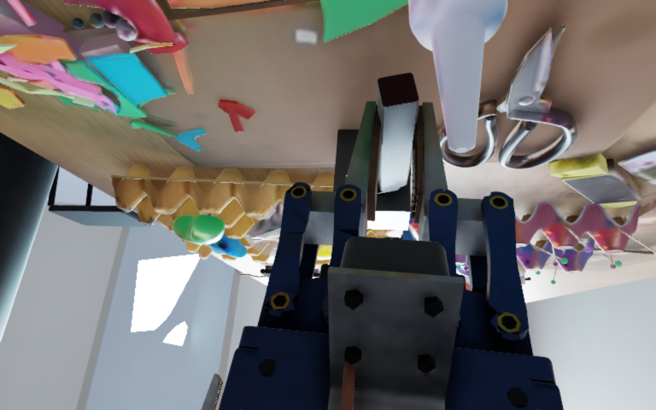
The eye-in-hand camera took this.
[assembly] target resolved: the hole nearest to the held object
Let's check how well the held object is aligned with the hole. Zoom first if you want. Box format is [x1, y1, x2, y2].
[300, 90, 450, 240]
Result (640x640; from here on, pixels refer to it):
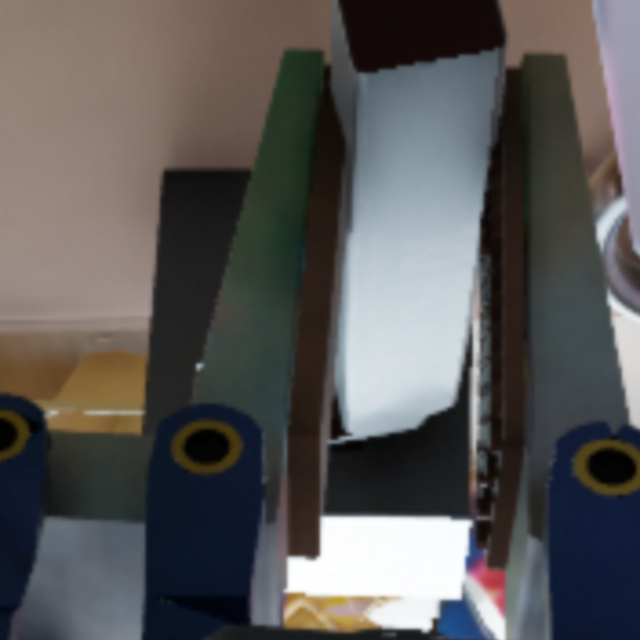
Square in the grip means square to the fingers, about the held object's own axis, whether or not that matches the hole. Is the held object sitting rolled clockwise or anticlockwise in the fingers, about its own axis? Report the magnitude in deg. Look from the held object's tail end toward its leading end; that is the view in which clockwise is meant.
15° anticlockwise
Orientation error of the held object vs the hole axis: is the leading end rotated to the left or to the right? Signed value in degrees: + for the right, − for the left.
-1
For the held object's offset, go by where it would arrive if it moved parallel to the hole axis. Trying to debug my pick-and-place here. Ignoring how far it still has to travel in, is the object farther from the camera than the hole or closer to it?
Closer
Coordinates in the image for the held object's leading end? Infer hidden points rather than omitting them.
[370, 403]
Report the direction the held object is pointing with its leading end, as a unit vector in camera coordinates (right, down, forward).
[0.13, 0.23, 0.96]
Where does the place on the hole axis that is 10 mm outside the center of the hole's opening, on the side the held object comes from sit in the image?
[274, 383]
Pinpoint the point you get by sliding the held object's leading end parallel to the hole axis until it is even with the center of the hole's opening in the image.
[370, 410]
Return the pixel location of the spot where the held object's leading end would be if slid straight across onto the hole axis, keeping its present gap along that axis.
[277, 400]
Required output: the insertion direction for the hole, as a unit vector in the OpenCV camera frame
[0.15, 0.34, 0.93]
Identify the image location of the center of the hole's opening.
[278, 407]
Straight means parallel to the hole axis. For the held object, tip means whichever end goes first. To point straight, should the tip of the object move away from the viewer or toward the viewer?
toward
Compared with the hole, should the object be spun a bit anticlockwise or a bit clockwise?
clockwise
